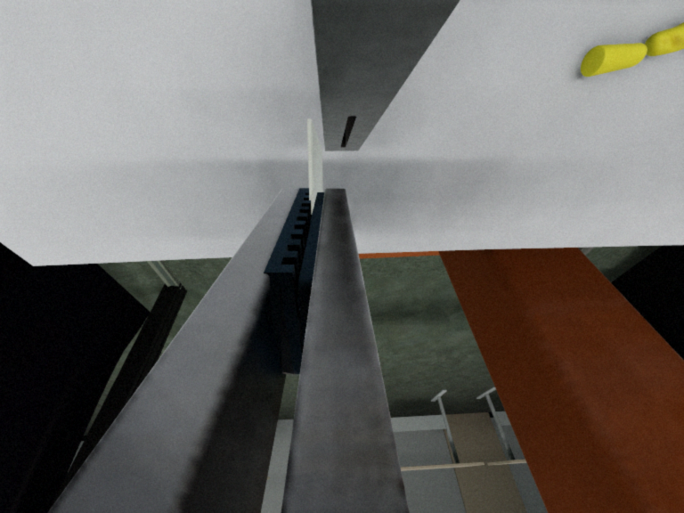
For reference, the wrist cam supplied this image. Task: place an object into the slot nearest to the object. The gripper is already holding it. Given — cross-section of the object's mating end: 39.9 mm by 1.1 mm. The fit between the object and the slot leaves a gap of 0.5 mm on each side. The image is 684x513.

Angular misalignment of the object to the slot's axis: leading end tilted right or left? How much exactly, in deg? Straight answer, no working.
Right, 1 degree
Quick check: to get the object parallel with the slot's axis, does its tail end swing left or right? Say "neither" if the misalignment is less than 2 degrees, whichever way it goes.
neither
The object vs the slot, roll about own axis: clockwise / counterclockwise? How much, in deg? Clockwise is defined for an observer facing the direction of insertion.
Counterclockwise, 2 degrees
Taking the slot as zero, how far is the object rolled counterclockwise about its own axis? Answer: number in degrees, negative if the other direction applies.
2
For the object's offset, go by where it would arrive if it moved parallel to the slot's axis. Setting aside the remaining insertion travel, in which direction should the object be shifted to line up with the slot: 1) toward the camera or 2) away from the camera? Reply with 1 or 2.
2
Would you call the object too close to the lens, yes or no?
Yes
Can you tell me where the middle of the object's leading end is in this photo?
(316, 136)
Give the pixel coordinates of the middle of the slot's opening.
(346, 135)
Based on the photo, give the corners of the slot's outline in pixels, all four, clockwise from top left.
(348, 116), (356, 116), (345, 147), (340, 147)
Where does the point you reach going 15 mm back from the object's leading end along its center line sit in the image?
(317, 187)
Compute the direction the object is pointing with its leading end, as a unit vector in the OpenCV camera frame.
[0.01, -0.96, -0.26]
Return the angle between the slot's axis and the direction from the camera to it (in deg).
78 degrees
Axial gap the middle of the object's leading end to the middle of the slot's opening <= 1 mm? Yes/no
Yes
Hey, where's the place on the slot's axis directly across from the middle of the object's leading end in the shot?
(346, 138)
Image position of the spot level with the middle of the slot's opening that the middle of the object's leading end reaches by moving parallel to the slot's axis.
(316, 133)
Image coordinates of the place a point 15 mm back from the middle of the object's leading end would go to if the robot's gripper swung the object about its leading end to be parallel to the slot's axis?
(318, 187)
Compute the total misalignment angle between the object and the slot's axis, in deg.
2 degrees
